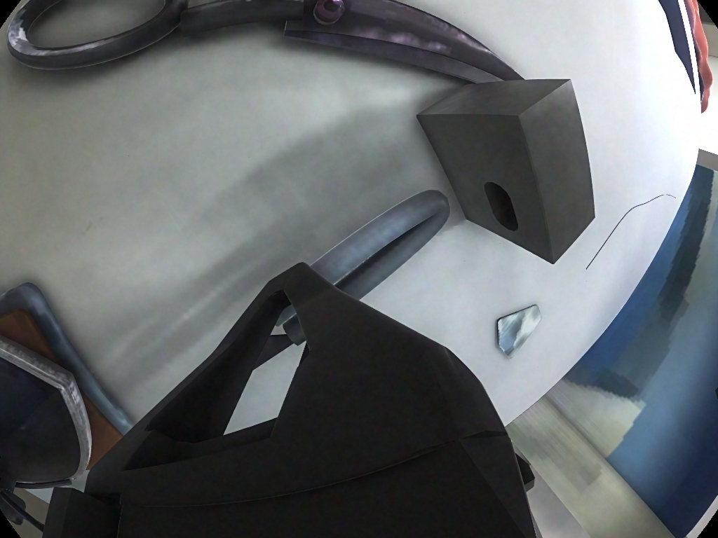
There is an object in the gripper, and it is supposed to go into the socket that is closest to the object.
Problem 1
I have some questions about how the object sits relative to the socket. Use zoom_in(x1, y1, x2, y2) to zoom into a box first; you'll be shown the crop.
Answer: zoom_in(310, 60, 580, 330)
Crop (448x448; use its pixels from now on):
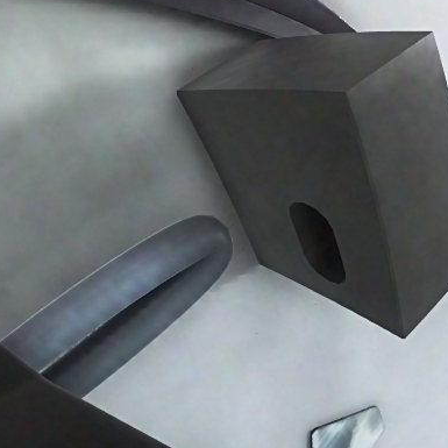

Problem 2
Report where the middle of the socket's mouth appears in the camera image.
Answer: (317, 244)

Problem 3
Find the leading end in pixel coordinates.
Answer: (225, 230)

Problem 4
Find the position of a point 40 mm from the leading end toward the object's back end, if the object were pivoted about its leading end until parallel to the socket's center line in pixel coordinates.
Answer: (75, 348)

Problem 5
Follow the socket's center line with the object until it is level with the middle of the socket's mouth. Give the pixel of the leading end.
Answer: (293, 176)

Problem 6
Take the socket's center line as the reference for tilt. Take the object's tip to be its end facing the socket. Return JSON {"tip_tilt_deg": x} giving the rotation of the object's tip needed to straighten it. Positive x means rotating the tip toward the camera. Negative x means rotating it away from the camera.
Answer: {"tip_tilt_deg": 4.1}

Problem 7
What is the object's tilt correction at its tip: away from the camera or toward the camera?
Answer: The tip needs 4.1° toward the camera.

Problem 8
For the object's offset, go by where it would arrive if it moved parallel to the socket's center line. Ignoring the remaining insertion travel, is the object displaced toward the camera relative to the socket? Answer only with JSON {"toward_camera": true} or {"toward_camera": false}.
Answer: {"toward_camera": true}

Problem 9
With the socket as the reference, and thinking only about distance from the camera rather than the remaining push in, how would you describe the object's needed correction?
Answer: Further from the camera

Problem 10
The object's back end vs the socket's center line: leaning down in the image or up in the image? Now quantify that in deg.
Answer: Up, 0.3 degrees

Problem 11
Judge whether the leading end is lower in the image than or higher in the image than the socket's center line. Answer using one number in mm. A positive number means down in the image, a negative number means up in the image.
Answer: -16

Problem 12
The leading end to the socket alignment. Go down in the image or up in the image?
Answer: Down

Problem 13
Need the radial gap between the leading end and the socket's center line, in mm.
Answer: 19 mm
